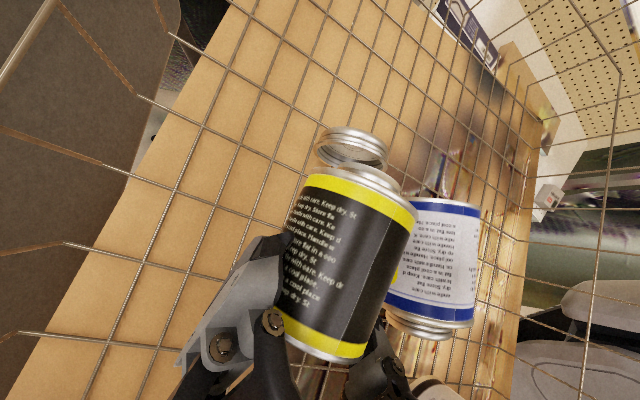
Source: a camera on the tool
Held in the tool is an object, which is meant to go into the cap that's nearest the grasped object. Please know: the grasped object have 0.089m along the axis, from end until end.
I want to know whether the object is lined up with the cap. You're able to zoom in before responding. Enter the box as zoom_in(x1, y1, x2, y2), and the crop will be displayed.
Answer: zoom_in(230, 100, 500, 370)
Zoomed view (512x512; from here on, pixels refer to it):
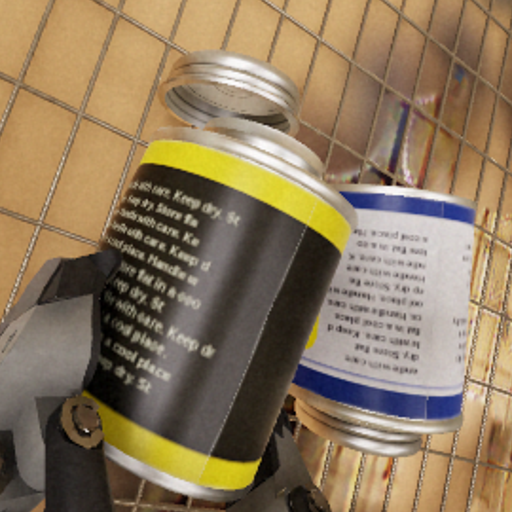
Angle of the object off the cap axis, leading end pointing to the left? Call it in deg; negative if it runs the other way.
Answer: -8
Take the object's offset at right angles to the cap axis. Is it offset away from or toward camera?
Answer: Toward
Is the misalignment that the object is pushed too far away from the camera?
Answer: No
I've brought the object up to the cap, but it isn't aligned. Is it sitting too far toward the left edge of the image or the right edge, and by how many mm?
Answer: The right edge, 14.7 mm
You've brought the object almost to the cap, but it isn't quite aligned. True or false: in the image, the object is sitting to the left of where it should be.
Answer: False
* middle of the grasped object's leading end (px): (262, 150)
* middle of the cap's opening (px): (225, 115)
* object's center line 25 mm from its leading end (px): (231, 220)
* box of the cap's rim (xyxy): [165, 83, 290, 141]
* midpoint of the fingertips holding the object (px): (151, 325)
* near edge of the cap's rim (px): (229, 88)
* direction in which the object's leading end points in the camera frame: [0.43, -0.89, 0.16]
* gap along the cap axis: 0.97 cm
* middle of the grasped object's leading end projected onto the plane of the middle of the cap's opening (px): (270, 122)
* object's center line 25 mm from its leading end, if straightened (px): (242, 224)
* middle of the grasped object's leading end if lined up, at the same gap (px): (218, 142)
